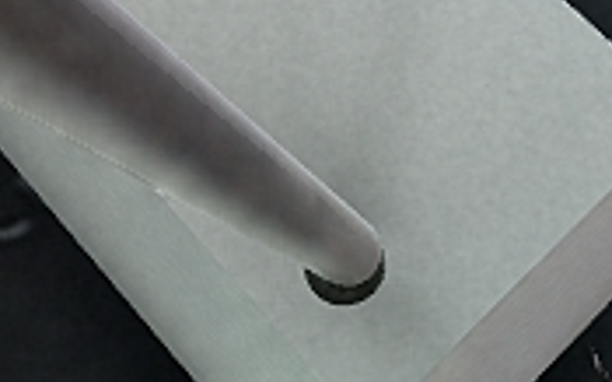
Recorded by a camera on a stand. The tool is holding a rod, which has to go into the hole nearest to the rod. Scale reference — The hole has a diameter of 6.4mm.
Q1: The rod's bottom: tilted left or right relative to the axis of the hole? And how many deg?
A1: right, 8 deg

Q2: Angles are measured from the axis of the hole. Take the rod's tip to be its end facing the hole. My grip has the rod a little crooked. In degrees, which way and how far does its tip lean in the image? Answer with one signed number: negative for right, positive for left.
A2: -8°

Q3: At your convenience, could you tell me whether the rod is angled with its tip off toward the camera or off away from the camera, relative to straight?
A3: Away
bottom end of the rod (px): (349, 251)
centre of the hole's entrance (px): (344, 264)
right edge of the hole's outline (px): (386, 265)
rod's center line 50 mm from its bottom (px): (206, 150)
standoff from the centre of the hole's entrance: 2.0 mm
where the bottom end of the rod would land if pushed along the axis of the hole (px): (349, 261)
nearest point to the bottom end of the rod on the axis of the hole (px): (345, 254)
